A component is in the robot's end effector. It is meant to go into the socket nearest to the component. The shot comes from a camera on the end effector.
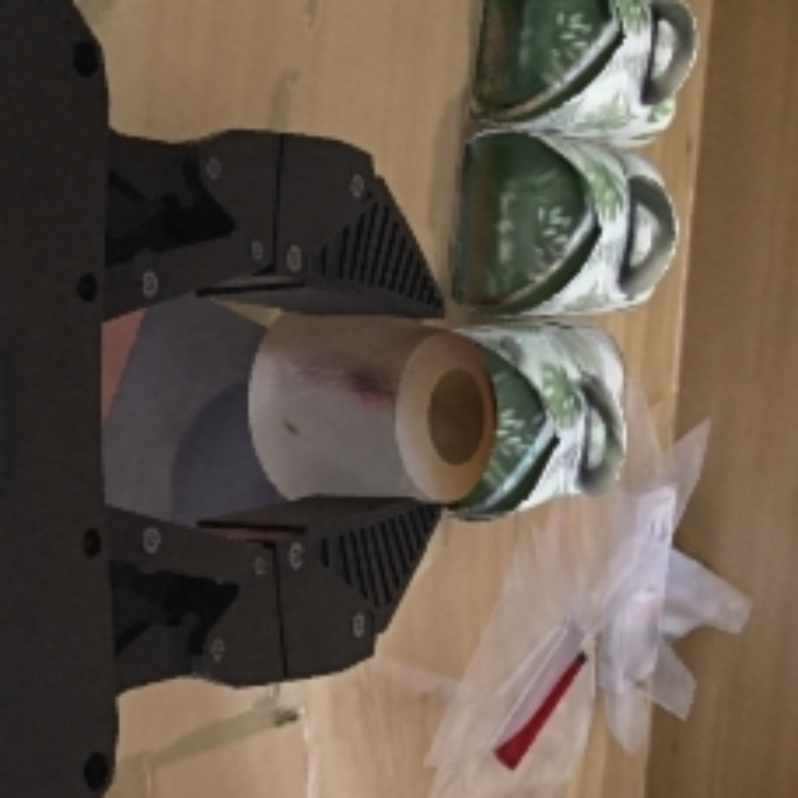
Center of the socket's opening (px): (257, 478)
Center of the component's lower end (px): (323, 402)
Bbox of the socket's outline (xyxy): [170, 377, 335, 575]
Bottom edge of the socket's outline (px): (225, 574)
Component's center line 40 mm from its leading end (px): (447, 402)
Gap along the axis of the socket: 0.0214 m
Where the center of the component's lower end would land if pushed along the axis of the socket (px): (277, 388)

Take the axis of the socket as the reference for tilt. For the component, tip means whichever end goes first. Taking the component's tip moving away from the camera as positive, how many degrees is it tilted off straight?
-4.4°

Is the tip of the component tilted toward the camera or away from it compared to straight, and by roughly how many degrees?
Toward the camera, 4.4°
